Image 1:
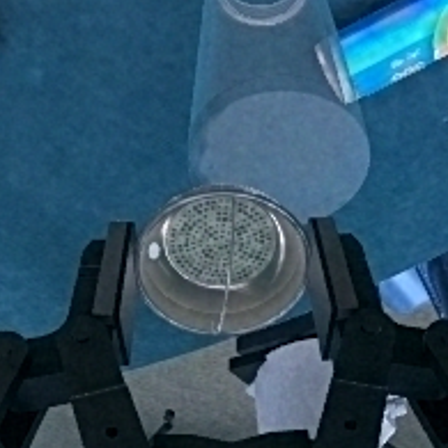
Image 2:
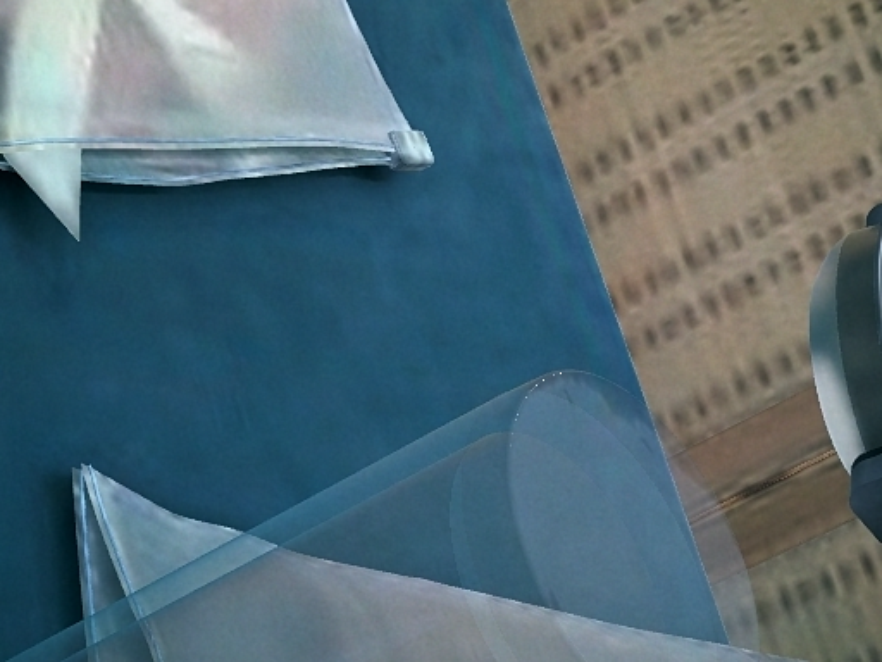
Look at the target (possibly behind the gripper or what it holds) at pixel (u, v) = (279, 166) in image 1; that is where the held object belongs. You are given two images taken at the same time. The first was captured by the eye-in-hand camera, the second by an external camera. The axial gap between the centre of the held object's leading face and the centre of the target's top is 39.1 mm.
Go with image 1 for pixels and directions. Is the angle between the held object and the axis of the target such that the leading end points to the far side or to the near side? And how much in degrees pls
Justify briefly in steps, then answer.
If it were straight, the held object would be seen about 49° from end-on
It's seen about 32° from end-on
Its back end leans 49 - 32 = 17° to the near side, so its leading end points to the far side
So: 17° to the far side
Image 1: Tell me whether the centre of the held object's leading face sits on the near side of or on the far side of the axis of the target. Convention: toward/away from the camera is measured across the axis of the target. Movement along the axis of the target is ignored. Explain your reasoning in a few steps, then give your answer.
Image 1: leading end at [221, 242], target at [279, 166]
Image 2: leading end at [845, 379], target at [639, 551]
Let g be the gap along the axis, d the offset away from image 1's camera, and s the offset to the right in image 1
s ≈ -19.8 mm
In image 1 it looks 21.9 mm out along the axis: 0.66 g + 0.75 d + 0.05 s = 21.9
In image 2 it looks 42.5 mm out along the axis: 0.87 g - 0.34 d - 0.36 s = 42.5
Solving: g = 39.1 mm, d = -3.9 mm
So: near side
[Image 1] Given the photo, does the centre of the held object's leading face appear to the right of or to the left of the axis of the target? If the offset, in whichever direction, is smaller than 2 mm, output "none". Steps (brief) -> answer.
Leading end at [221, 242], target at [279, 166]
Gap along the axis ≈ 39.1 mm
Pushed straight on, it lands at [223, 160]
Its miss has a component of 55.6 px left
Scale that way ≈ 2.81 px/mm
Offset = 55.6 / 2.81 = 19.8 mm
So: left
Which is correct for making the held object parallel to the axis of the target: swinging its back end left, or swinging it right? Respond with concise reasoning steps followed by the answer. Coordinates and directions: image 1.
Leading end at [221, 242]
30 mm back along its center line: [225, 301]
If it were straight, that would be at [218, 323]
The difference has a component of 8.0 px right
At about 3.78 px/mm, that's 8.0 / 3.78 = 2.1 mm
Its back end leans asin(2.1 / 30) = 4° that way, so its leading end points left
So: left
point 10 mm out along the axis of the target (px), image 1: [280, 185]
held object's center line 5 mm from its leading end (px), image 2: [874, 373]
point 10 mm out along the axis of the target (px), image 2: [687, 527]
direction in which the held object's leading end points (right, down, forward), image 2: [-0.89, 0.19, 0.40]
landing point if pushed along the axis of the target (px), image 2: [657, 473]
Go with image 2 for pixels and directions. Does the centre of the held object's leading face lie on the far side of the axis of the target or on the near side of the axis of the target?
far side
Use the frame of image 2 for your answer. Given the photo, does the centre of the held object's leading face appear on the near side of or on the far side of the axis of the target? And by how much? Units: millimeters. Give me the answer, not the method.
17.3 mm to the far side
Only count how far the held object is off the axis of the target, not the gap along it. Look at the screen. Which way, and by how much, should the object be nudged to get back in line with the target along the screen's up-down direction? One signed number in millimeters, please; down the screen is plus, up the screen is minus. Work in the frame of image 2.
+10.3 mm
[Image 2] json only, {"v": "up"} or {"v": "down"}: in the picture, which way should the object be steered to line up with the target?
{"v": "down"}
